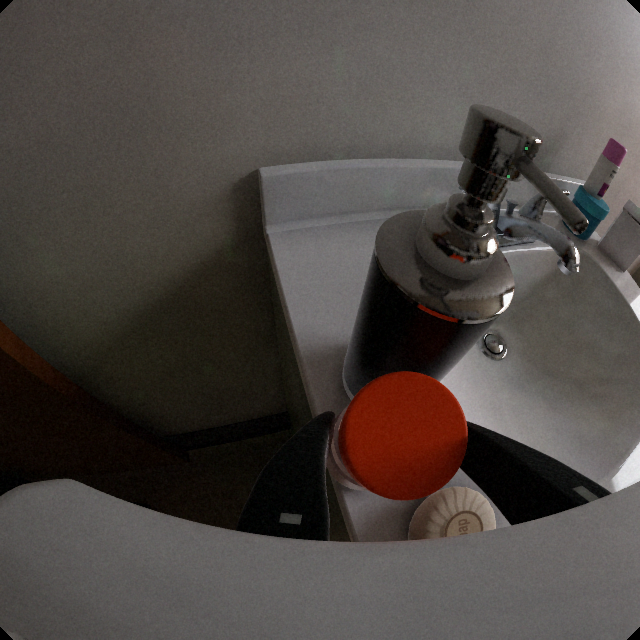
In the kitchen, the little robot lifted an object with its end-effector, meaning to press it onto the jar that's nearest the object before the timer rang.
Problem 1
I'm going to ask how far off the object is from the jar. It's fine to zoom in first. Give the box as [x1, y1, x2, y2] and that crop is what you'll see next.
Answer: [320, 340, 500, 520]
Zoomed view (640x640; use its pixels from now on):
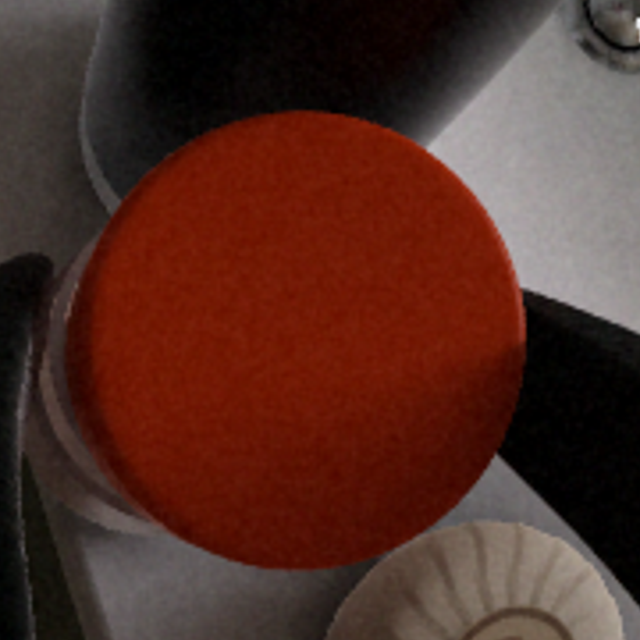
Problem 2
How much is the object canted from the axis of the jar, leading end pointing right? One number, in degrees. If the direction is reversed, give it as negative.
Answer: 2
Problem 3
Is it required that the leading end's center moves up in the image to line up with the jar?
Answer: yes
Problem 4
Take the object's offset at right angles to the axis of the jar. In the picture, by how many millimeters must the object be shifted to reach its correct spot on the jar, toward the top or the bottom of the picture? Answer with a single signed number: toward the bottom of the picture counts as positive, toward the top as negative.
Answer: -6 mm
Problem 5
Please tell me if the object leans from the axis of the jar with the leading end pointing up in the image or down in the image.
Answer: up
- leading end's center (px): [278, 349]
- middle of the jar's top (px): [214, 346]
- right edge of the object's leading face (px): [471, 333]
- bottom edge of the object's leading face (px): [286, 558]
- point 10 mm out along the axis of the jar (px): [230, 331]
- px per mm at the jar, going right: 6.4
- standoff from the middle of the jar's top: 25 mm
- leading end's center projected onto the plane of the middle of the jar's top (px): [229, 384]
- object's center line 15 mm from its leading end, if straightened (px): [314, 322]
